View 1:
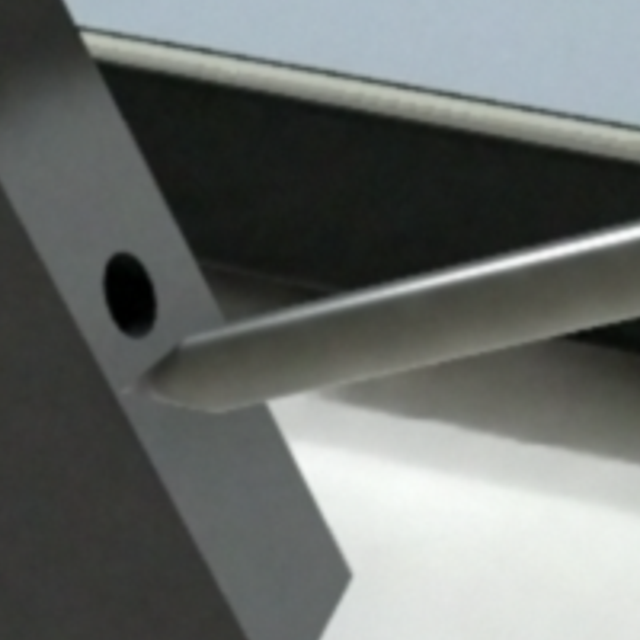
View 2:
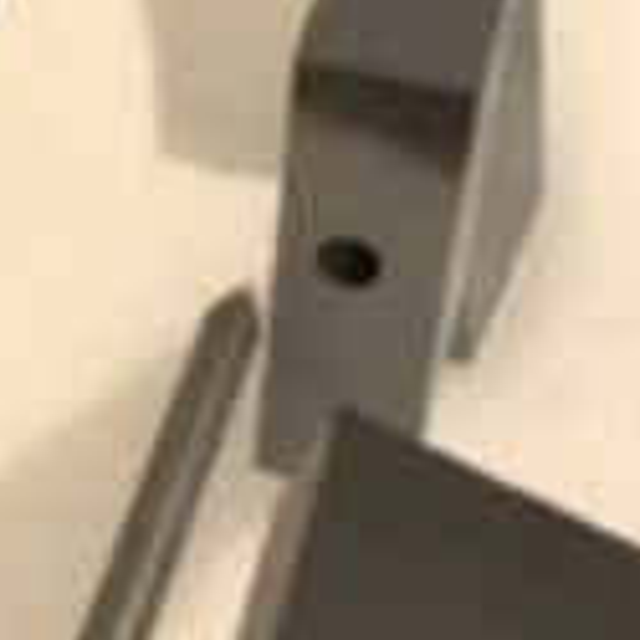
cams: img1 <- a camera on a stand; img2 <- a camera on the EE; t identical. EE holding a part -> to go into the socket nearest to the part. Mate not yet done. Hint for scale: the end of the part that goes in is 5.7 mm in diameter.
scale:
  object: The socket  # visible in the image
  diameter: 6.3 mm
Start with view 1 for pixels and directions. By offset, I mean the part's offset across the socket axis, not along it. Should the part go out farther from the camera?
Yes

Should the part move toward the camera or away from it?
away

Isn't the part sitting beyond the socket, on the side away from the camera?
No

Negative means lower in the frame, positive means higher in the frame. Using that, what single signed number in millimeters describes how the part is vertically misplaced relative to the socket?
-6.3 mm

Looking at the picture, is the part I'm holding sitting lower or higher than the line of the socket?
lower
